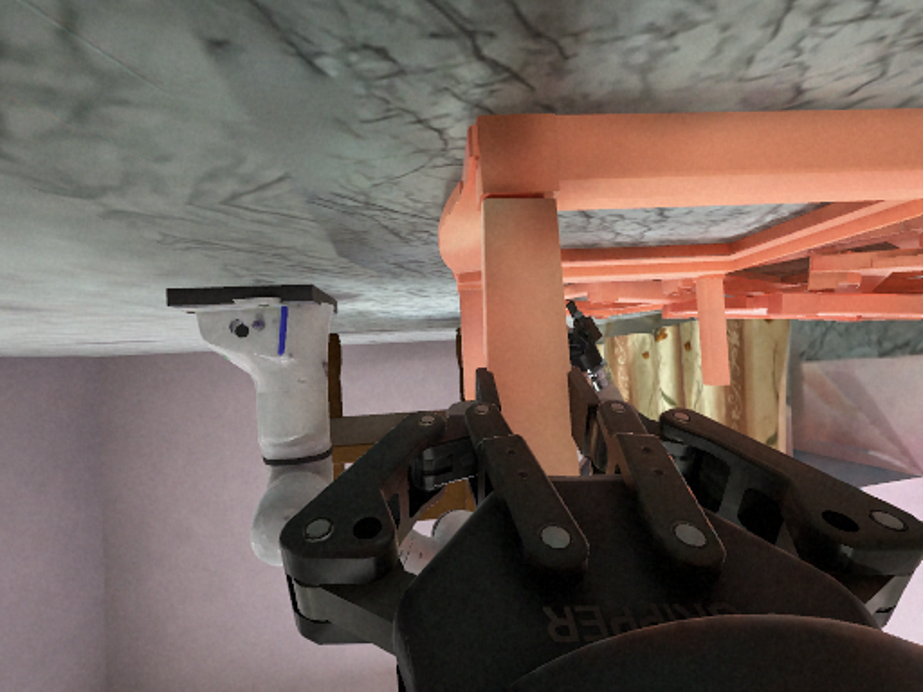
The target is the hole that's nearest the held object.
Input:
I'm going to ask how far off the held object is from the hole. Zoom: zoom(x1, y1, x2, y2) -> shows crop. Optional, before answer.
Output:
zoom(360, 90, 720, 450)
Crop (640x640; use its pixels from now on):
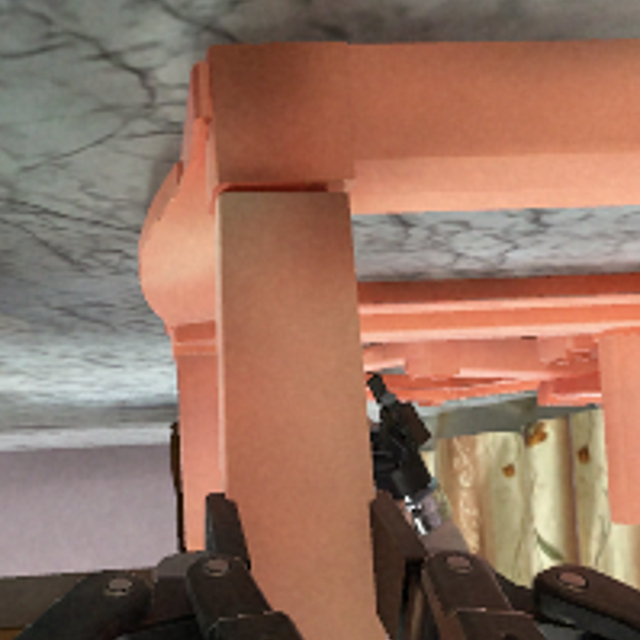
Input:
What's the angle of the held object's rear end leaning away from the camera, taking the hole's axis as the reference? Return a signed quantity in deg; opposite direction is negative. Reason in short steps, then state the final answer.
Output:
If it were straight, the held object would be seen about 69° from end-on
It's seen about 56° from end-on
Its rear end leans 69 - 56 = 13° towards the camera, so its leading end points away from the camera
Answer: -13
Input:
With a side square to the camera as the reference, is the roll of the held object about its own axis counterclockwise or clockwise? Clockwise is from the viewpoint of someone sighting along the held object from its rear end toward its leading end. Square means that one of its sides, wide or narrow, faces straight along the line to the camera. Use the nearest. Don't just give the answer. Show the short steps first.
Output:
Across its leading end, its midline runs from (215, 215) to (342, 214)
Square to the camera, that would run from (216, 221) to (344, 207)
So it's rolled about 10° clockwise
Answer: Clockwise
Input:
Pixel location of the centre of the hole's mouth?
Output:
(279, 198)
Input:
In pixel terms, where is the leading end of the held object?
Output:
(279, 214)
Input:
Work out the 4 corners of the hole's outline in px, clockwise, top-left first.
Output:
(221, 185), (350, 182), (330, 210), (213, 213)
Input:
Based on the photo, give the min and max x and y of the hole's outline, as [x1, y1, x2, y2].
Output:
[213, 182, 350, 213]
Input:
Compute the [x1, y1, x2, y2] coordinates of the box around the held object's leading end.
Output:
[214, 192, 350, 235]
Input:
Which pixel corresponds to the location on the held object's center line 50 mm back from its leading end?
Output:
(287, 378)
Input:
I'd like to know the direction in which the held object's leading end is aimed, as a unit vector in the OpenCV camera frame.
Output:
[-0.01, -0.97, 0.26]
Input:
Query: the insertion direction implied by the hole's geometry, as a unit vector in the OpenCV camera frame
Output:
[-0.05, -1.00, 0.03]
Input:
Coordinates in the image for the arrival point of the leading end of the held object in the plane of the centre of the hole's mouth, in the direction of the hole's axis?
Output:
(277, 187)
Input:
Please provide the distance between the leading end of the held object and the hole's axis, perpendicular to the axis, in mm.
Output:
8.4 mm
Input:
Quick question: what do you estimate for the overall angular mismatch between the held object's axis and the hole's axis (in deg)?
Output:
14°
